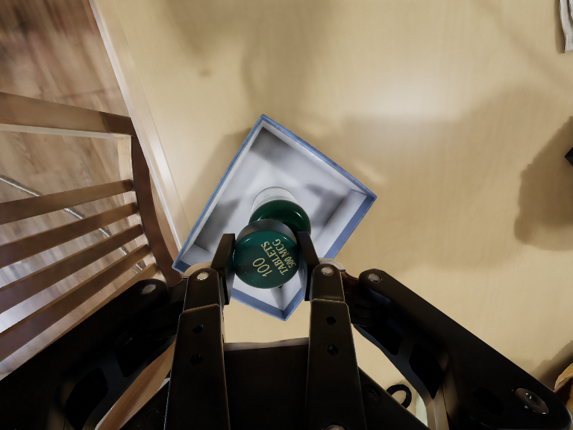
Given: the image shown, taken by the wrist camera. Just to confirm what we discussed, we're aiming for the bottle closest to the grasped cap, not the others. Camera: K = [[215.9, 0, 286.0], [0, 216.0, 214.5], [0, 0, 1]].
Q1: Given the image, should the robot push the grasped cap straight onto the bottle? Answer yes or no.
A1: No. Tilt the grasped cap's tail end 6.5° closer to the camera, pivoting on its leading end. Shift the grasped cap 10.9 mm right and 1.7 mm farther from the camera. Then guide it straight on.
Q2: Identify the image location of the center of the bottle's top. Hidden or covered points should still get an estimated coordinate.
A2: (282, 244)
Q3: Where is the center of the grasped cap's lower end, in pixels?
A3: (266, 246)
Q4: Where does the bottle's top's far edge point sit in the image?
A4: (285, 264)
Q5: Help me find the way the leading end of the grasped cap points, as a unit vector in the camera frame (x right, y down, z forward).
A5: [-0.08, -0.37, 0.92]
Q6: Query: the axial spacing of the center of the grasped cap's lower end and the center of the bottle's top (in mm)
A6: 4.7
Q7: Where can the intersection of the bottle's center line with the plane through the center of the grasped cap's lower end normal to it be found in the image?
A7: (283, 247)
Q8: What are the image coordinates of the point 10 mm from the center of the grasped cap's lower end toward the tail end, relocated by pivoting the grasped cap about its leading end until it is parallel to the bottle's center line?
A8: (266, 253)
